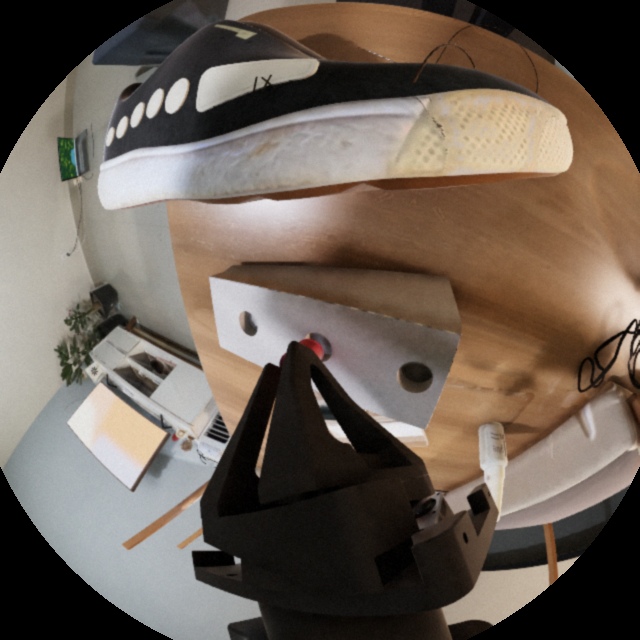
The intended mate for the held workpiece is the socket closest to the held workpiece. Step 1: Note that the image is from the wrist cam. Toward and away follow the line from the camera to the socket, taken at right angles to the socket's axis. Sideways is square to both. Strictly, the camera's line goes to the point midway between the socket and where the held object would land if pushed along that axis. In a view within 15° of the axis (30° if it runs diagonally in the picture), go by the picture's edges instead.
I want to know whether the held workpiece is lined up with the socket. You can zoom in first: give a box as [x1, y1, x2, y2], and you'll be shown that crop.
[270, 310, 370, 410]
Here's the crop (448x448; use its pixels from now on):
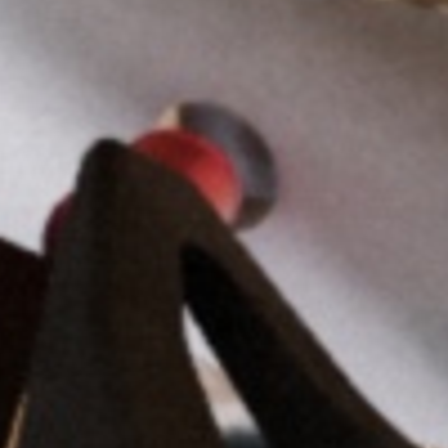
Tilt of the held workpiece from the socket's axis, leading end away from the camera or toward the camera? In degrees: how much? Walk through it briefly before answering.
If it were straight, the held workpiece would be seen about 45° from end-on
It's seen about 27° from end-on
Its rear end leans 45 - 27 = 18° toward the camera, so its leading end points away from the camera
Answer: away, 18°
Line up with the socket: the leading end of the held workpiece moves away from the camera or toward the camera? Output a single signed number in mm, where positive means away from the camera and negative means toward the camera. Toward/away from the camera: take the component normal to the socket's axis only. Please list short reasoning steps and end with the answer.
Leading end at (176, 190), socket at (212, 167)
Gap along the axis ≈ 5.1 mm
Pushed straight in, it lands at (197, 174)
Its miss has a component of 15.7 px away from the camera
Scale that way ≈ 5.43 px/mm
Offset = 15.7 / 5.43 = 2.9 mm
Answer: -2.9
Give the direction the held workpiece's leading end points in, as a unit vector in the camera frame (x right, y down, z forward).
[0.27, -0.20, 0.94]
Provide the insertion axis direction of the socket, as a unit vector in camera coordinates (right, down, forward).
[0.51, -0.35, 0.79]
